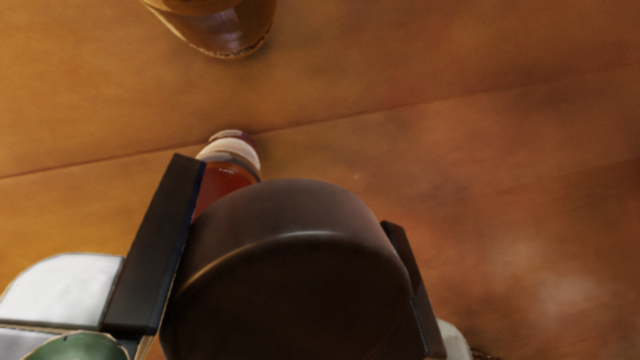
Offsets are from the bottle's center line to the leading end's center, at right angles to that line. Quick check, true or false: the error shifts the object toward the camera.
True
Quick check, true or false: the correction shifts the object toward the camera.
False
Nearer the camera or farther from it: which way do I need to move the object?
Farther from it.
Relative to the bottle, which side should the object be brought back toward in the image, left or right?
Left
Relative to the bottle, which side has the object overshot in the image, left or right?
Right
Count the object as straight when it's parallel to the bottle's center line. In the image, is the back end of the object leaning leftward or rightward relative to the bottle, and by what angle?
Rightward, 4°
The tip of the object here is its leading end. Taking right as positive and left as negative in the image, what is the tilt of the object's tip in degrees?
-4°
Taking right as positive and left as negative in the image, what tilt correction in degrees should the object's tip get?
4°
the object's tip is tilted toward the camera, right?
yes
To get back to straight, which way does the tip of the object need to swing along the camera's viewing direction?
Away from the camera
